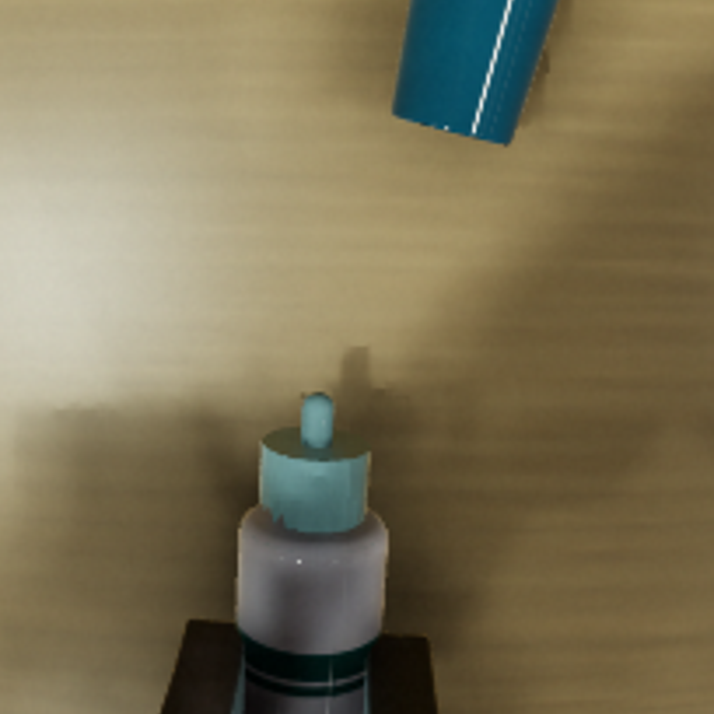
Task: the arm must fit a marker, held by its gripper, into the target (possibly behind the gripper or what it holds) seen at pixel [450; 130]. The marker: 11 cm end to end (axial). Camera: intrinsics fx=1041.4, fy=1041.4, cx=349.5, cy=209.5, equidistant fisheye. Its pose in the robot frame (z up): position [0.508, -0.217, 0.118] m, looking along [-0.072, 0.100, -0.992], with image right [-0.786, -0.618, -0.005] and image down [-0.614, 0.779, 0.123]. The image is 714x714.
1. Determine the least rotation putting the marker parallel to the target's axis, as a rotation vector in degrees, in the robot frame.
[-1, 0, -11]

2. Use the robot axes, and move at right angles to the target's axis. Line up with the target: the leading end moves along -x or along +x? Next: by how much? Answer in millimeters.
-x, 6 mm

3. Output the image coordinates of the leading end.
(319, 392)

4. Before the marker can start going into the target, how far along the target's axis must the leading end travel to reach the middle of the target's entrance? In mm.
30 mm

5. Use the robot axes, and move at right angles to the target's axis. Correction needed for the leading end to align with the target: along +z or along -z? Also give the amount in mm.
Hard to tell from this view: somewhere between 11 mm -z and 4 mm +z. I'd look again from closer, or from another side.

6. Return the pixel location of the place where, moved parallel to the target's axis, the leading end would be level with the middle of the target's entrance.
(388, 115)

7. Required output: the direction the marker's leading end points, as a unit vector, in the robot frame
[0.57, -0.82, -0.02]

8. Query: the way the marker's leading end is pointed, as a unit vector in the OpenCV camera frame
[0.06, -0.99, -0.10]

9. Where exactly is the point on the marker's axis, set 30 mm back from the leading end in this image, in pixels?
(306, 638)

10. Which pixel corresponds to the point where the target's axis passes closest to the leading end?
(379, 400)

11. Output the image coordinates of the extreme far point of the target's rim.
(448, 129)

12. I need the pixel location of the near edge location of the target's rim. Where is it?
(451, 132)
